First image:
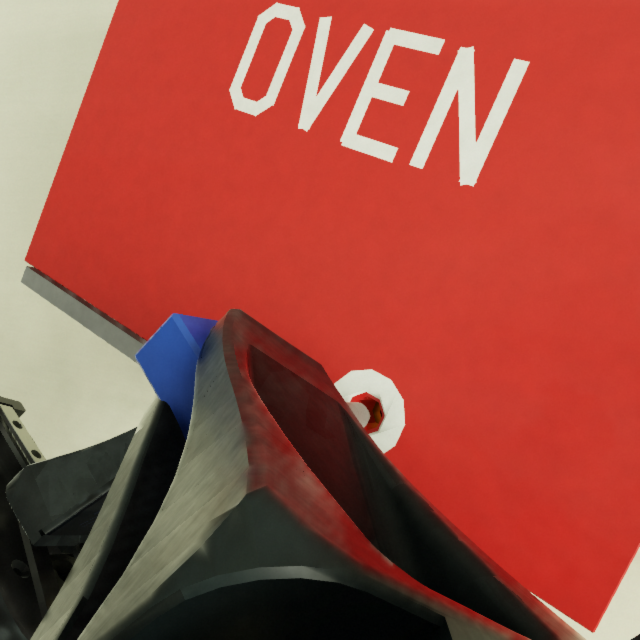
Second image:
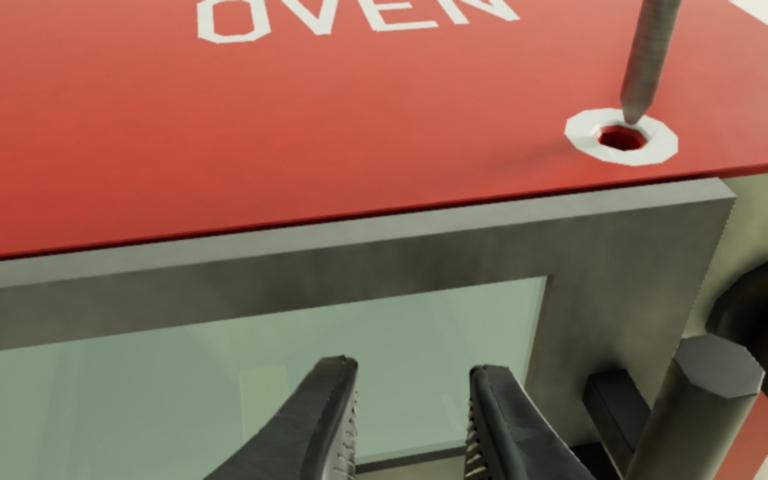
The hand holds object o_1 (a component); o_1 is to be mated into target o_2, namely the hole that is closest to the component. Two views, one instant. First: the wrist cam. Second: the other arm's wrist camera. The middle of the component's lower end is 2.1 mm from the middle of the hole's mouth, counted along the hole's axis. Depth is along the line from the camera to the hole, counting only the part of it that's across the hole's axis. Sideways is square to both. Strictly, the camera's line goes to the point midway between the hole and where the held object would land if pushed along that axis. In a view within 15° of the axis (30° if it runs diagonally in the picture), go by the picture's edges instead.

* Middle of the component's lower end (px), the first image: (366, 415)
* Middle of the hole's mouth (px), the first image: (363, 413)
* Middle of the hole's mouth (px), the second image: (620, 135)
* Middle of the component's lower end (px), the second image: (630, 123)
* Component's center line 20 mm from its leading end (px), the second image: (658, 15)
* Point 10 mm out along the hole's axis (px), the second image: (633, 85)
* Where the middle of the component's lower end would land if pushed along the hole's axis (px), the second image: (627, 133)
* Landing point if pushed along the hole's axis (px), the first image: (370, 415)
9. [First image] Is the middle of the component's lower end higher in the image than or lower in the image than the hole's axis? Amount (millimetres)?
Lower, 0.5 mm
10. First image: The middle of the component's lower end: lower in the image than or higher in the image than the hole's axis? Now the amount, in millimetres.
Lower, 0.5 mm
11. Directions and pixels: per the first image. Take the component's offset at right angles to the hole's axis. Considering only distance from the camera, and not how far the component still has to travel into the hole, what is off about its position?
It is too close to the camera
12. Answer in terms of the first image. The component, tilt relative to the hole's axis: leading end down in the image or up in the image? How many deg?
Down, 1°
